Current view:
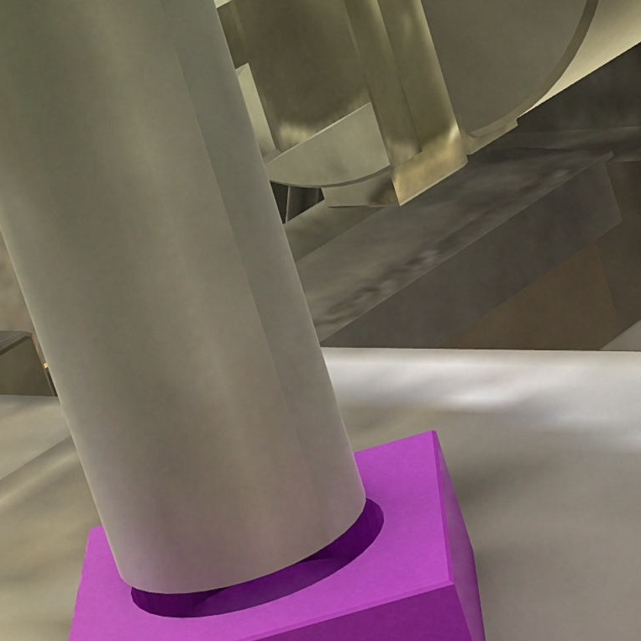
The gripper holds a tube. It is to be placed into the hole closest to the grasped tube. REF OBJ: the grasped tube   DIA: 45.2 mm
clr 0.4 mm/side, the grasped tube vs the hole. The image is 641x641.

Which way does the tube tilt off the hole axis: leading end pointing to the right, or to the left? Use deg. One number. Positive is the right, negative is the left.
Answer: -1

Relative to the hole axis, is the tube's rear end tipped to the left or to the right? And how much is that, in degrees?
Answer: Right, 1 degree

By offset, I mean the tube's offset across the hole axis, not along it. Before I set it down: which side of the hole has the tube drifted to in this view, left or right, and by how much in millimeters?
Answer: Left, 1 millimeter

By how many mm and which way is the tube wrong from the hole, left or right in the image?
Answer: 1 mm left

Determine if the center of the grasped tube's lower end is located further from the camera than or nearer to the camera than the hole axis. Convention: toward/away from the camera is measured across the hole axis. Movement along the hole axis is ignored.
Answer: Further

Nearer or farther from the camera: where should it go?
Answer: nearer
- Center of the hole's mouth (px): [257, 553]
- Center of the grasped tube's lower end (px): [241, 531]
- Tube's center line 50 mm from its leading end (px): [156, 270]
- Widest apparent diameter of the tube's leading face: 258 px
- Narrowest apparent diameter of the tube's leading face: 95 px
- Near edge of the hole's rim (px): [273, 600]
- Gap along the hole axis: 3 mm
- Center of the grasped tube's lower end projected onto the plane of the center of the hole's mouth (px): [247, 547]
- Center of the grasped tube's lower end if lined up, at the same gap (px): [251, 536]
